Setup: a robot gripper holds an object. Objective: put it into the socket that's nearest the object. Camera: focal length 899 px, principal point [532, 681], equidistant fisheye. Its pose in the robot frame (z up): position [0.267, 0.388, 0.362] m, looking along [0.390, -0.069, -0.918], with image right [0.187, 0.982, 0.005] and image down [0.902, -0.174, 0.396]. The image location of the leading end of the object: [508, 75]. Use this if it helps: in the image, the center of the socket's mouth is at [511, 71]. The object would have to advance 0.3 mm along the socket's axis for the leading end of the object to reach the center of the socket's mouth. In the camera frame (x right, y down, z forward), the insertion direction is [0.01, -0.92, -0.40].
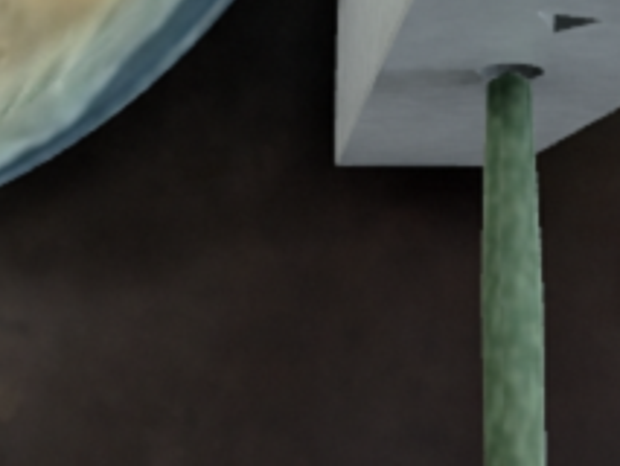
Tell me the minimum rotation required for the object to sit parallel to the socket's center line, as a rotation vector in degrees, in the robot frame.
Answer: [2, 9, -1]
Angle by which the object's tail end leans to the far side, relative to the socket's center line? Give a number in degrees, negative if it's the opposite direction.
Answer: -9
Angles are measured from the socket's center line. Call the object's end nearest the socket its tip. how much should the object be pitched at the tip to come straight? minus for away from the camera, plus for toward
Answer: +9°
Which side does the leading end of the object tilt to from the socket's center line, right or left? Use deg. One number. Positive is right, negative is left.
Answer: -1
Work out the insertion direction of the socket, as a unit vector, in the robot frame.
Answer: [-0.98, 0.19, 0.00]
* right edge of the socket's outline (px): [545, 72]
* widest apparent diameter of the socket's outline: 66 px
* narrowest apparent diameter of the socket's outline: 16 px
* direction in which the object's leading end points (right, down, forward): [-0.02, -0.97, -0.25]
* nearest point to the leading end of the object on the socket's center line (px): [511, 74]
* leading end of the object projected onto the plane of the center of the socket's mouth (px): [508, 72]
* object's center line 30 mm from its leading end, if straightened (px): [506, 395]
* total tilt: 9°
